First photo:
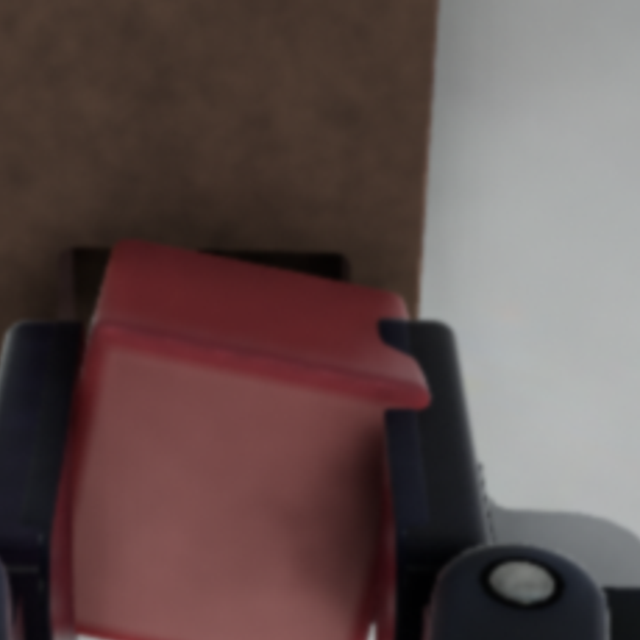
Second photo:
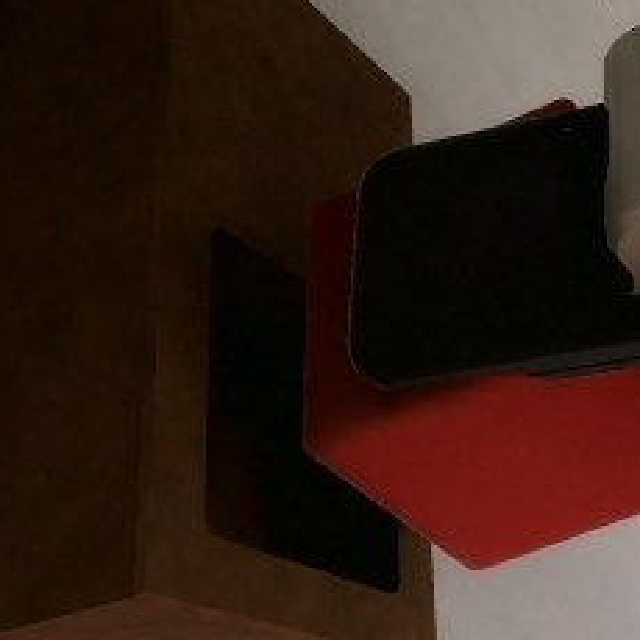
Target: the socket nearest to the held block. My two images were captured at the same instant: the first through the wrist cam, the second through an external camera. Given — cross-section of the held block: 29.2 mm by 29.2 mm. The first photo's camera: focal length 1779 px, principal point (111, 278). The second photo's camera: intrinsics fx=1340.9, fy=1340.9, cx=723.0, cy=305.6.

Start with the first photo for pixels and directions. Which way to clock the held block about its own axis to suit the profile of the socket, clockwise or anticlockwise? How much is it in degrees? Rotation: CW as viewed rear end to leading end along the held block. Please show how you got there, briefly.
Across its leading end, its midline runs from (88, 367) to (372, 426)
Matched to the socket, that would run from (86, 393) to (375, 400)
So it's rolled about 11° clockwise
Answer: 11 deg anticlockwise
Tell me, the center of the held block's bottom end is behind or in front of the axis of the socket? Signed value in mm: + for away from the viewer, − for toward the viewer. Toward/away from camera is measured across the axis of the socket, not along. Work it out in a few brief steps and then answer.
The first photo: leading end at (230, 397), socket at (201, 382)
The second photo: leading end at (389, 394), socket at (310, 418)
Let g be the gap along the axis, d the offset away from the first photo's camera, and s the offset to the right in the first photo
s ≈ 3.1 mm
In the first photo it looks 1.2 mm out along the axis: 0.43 g + 0.9 d - 0.02 s = 1.2
In the second photo it looks 7.8 mm out along the axis: 0.85 g - 0.26 d + 0.47 s = 7.8
Solving: g = 6.9 mm, d = -1.9 mm
Answer: -1.9
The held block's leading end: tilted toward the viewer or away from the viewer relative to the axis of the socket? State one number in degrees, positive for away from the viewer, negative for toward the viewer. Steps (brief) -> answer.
If it were straight, the held block would be seen about 26° from end-on
It's seen about 20° from end-on
Its rear end leans 26 - 20 = 6° toward the viewer, so its leading end points away from the viewer
Answer: 6
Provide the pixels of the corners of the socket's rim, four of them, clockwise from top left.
(56, 246), (351, 253), (338, 512), (61, 503)
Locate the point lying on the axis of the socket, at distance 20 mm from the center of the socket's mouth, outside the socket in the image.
(194, 473)
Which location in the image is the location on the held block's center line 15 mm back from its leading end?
(228, 453)
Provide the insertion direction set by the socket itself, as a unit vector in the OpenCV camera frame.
[0.08, -0.38, 0.92]
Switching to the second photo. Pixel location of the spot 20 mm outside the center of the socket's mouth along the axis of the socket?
(491, 366)
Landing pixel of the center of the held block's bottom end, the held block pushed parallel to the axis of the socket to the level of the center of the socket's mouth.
(329, 411)
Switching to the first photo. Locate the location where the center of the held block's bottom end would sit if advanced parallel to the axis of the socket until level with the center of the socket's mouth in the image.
(231, 368)
